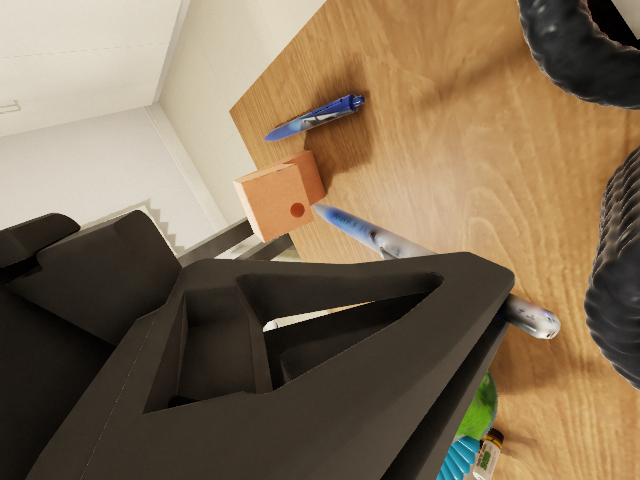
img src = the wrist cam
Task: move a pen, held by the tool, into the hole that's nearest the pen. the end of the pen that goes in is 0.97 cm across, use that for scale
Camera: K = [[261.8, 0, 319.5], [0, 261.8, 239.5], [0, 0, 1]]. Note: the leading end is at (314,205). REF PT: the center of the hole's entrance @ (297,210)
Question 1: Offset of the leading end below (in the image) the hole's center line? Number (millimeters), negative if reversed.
-7.3
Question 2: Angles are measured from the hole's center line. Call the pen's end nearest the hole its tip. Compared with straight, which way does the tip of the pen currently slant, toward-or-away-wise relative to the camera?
Away from the camera
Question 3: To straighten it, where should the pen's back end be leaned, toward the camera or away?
It should be leaned away from the camera.
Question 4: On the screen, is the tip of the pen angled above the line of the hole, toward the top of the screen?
Yes
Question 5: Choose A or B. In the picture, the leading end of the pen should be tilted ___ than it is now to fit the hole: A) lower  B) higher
A
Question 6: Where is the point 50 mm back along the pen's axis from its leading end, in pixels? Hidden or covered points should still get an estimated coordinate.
(345,221)
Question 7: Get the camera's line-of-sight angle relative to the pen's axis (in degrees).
21°
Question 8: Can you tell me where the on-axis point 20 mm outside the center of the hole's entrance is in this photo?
(307,214)
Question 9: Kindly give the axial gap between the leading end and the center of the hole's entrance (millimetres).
29.0 mm
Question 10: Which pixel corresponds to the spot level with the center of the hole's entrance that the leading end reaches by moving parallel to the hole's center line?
(298,200)
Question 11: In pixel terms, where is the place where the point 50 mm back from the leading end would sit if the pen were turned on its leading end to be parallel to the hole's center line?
(353,216)
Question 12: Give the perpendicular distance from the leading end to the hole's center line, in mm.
7.5 mm
